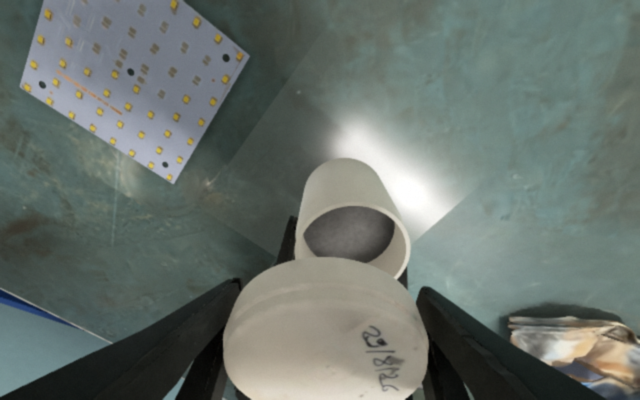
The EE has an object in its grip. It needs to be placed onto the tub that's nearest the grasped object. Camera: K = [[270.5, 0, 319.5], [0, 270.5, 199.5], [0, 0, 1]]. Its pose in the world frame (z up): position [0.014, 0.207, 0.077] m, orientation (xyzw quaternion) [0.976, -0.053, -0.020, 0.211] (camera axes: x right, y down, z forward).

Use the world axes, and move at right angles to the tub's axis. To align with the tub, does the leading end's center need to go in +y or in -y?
+y

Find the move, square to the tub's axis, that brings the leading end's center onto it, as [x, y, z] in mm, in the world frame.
[12.8, 2.2, 0.0]

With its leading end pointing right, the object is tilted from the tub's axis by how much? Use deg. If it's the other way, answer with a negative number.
1

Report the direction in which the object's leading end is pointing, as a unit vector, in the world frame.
[0.02, 0.08, -1.00]

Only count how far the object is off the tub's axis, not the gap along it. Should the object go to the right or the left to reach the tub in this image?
The right

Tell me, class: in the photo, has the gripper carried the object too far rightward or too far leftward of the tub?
It has carried it too far leftward.

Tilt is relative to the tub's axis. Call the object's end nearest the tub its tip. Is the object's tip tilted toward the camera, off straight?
Yes.

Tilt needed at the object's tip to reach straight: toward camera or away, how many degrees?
Away, 5°

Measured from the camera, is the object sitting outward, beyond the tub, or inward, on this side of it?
Outward

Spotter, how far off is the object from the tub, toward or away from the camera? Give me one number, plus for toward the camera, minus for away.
-2.5 mm

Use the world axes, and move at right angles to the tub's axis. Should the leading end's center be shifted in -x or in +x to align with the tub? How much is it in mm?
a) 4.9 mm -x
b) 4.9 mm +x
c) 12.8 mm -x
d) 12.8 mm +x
d
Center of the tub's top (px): (352, 254)
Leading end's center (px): (325, 325)
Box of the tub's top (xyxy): [295, 202, 410, 297]
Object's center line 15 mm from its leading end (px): (324, 370)
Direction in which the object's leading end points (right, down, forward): [0.03, -0.49, 0.87]
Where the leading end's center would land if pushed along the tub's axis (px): (325, 260)
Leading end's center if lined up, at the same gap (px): (362, 318)
